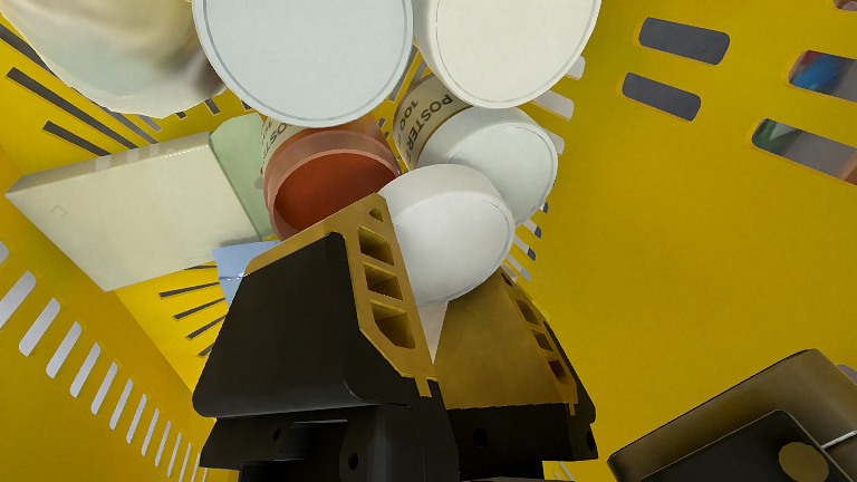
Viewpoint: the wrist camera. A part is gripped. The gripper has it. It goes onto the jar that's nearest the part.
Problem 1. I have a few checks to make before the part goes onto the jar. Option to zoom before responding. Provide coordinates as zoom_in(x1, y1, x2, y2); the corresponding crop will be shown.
zoom_in(200, 0, 680, 480)
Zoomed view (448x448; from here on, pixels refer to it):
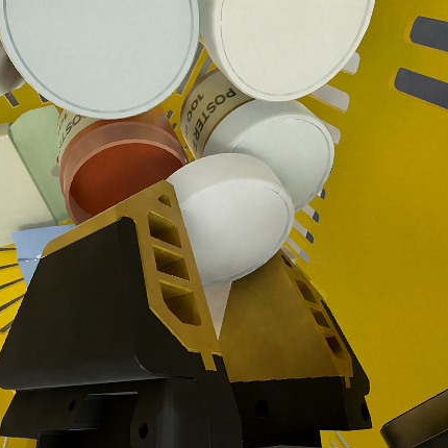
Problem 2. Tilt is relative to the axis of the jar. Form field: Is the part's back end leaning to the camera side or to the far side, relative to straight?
The back end leans 3.5° to the far side.
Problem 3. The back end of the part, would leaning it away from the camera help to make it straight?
No
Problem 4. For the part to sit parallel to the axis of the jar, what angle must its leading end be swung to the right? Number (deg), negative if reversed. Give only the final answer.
+0.6
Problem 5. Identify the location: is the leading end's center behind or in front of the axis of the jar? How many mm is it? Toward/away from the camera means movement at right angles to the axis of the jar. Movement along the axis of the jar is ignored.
12.2 mm behind
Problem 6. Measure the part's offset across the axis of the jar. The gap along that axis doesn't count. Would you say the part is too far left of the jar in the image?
No
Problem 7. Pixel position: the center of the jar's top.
(132, 196)
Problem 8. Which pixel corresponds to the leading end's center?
(213, 212)
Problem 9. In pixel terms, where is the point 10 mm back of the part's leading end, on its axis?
(222, 230)
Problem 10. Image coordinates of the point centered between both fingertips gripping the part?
(212, 216)
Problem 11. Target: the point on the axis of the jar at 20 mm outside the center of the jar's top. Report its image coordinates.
(142, 231)
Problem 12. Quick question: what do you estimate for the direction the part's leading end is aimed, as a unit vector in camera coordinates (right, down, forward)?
[-0.33, -0.67, 0.66]
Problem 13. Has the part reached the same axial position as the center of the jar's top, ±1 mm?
no
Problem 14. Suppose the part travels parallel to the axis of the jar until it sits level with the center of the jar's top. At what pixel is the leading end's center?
(204, 195)
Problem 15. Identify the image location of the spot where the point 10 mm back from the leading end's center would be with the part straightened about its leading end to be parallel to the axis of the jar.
(221, 229)
